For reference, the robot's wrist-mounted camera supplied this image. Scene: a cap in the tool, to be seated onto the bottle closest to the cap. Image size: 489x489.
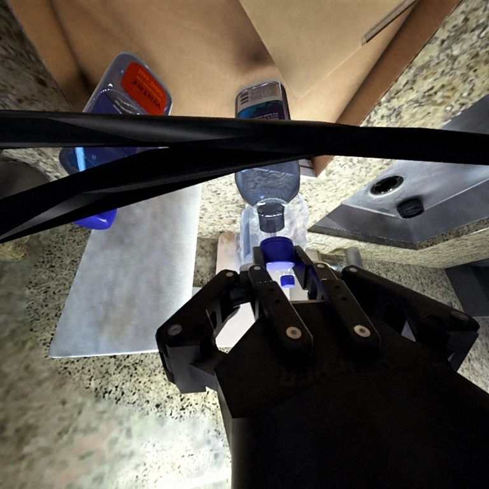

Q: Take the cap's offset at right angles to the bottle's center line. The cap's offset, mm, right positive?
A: 2.0 mm
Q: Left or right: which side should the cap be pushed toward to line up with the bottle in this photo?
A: left
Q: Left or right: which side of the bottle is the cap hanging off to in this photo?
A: right
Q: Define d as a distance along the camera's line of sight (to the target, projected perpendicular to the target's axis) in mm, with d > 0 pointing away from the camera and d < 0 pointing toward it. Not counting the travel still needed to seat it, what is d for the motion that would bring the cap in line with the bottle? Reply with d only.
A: -4.9
